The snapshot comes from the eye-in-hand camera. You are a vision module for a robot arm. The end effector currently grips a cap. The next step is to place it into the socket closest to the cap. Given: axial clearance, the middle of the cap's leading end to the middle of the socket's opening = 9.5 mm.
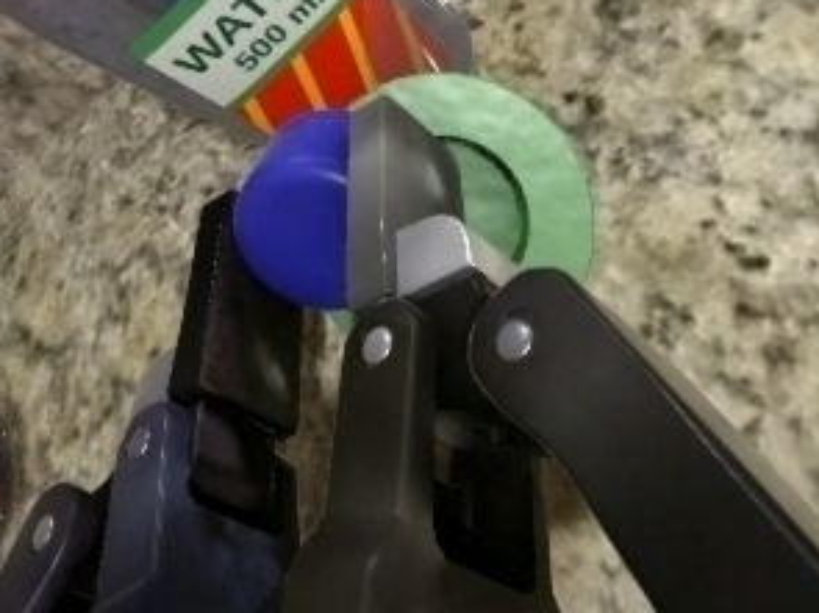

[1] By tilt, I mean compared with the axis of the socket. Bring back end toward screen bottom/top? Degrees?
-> Toward screen top, 26°
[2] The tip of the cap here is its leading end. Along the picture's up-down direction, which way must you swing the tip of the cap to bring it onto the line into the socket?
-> Downward
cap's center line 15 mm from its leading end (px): (319, 232)
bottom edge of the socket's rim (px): (444, 309)
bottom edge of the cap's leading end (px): (351, 251)
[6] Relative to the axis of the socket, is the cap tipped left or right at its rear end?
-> left
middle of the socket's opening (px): (443, 221)
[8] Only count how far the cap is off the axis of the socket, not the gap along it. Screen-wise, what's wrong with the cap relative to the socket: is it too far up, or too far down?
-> It's too far up on the screen.
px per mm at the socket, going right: 5.2
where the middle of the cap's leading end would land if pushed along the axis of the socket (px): (347, 176)
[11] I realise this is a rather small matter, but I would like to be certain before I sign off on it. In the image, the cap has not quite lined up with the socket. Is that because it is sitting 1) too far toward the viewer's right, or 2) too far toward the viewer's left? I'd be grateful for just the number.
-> 2
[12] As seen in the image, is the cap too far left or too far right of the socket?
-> Too far left
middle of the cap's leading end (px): (341, 182)
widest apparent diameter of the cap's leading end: 168 px
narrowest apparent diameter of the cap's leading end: 137 px
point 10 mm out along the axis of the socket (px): (444, 231)
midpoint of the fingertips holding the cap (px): (329, 177)
